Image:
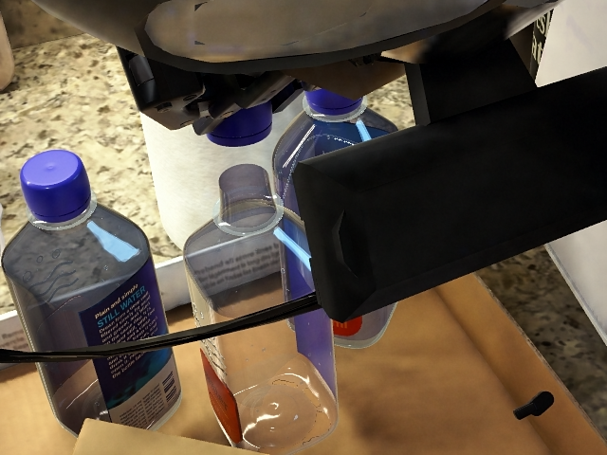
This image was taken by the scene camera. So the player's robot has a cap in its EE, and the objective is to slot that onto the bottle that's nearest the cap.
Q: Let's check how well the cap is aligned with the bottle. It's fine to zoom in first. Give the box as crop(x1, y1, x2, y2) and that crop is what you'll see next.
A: crop(160, 60, 310, 210)
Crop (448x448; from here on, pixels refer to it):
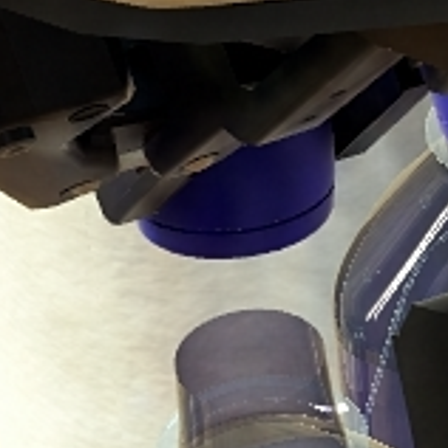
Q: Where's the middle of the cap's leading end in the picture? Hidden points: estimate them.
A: x=235, y=214
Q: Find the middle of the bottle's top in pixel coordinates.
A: x=249, y=356
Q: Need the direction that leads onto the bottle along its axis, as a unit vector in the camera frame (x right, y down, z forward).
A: [0.06, 0.73, 0.68]
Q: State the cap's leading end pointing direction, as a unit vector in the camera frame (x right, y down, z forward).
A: [0.07, 0.85, 0.53]
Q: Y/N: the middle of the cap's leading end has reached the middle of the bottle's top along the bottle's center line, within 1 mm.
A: No
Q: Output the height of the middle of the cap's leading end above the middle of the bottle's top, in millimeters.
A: 24.7
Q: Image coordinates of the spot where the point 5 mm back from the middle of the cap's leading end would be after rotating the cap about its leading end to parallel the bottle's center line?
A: x=231, y=187
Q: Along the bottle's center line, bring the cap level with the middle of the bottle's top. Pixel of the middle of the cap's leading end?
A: x=252, y=342
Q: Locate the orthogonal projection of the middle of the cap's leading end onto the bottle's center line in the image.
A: x=232, y=228
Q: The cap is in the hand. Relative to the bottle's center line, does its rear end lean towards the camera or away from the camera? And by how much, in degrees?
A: 11.0° away
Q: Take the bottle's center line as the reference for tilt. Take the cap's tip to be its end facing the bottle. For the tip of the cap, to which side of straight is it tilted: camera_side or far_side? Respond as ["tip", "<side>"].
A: ["tip", "camera_side"]
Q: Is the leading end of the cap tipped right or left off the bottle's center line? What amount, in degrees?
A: 1.2° left
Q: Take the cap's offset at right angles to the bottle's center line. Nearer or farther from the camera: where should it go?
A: nearer
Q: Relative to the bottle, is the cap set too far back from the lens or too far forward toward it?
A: Too far back from the lens, 3.2 mm.
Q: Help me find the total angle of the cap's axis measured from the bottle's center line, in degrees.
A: 11.0
